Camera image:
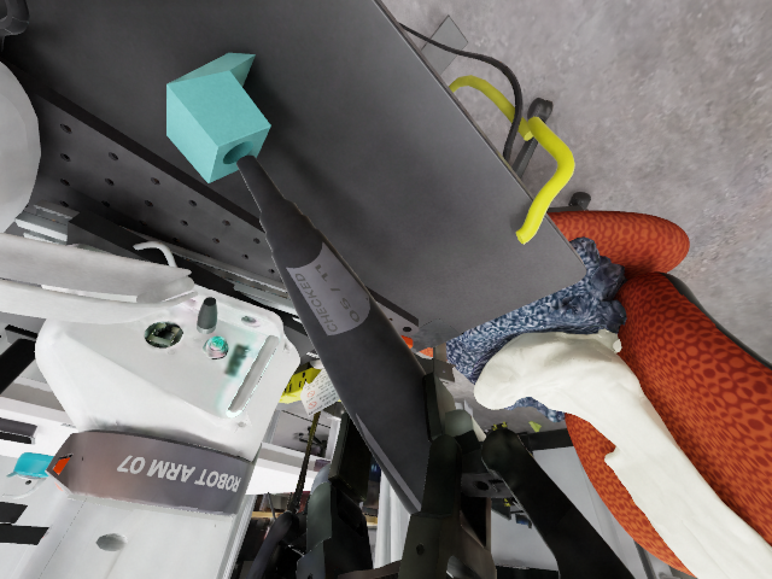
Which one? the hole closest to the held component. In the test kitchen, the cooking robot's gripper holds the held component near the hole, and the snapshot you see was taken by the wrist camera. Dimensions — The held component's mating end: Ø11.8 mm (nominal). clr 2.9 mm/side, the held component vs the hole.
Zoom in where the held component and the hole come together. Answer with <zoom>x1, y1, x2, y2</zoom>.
<zoom>180, 100, 310, 230</zoom>
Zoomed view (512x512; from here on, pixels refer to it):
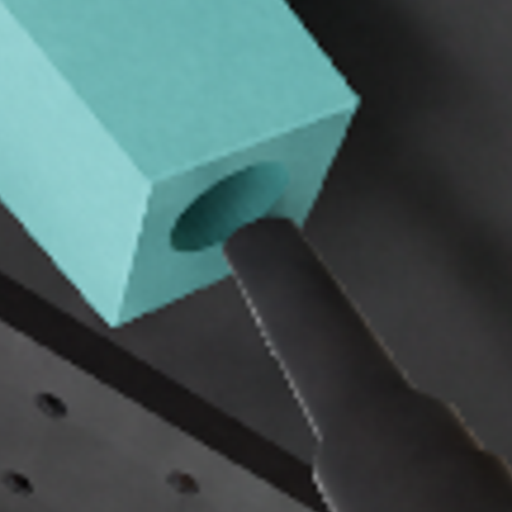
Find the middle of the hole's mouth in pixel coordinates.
(230, 208)
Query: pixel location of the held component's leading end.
(261, 241)
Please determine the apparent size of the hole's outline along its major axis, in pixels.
141 px
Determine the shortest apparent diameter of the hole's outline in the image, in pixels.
54 px
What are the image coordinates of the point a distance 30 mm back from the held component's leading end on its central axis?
(386, 445)
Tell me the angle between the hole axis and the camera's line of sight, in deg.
71°
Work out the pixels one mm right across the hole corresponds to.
8.0
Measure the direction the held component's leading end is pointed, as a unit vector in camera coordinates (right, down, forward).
[-0.51, -0.86, -0.06]
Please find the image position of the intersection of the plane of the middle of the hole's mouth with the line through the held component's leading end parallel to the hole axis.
(234, 207)
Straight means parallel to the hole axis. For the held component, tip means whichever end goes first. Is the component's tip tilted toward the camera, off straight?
No.
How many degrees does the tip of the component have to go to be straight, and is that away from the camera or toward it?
11°, toward the camera
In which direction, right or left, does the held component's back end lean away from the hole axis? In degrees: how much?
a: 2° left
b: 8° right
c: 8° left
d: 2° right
c
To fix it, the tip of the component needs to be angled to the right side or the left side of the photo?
It needs to be angled to the left side.
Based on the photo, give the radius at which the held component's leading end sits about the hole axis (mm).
0.7 mm
